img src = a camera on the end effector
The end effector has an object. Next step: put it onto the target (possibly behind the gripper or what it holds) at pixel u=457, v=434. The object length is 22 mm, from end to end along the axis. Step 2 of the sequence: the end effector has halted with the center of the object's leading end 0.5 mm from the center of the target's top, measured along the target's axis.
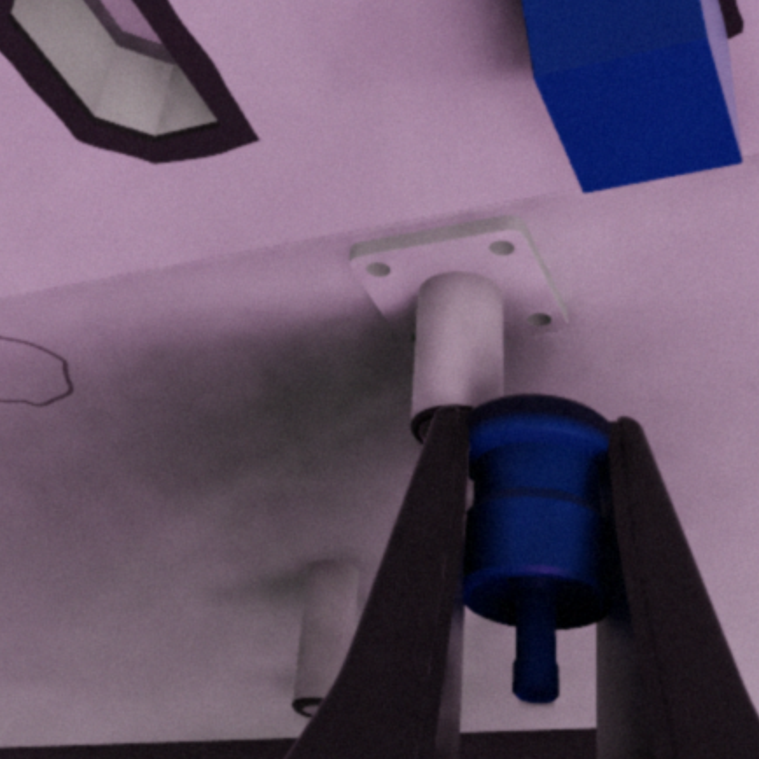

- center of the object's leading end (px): (536, 431)
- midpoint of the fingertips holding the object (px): (542, 463)
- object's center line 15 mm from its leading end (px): (536, 606)
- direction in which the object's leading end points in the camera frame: [0.11, -0.72, 0.68]
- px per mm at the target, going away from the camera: 5.5
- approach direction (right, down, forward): [0.08, -0.72, 0.69]
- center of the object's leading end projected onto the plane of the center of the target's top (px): (536, 426)

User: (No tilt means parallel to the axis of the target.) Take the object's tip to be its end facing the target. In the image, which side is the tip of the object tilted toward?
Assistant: Right

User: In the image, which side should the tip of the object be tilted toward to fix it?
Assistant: Left

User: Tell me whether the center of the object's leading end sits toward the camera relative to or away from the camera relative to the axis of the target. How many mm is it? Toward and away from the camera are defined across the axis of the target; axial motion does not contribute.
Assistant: 1.9 mm toward

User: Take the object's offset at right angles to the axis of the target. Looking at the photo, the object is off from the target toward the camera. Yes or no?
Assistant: Yes
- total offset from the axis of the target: 7.2 mm
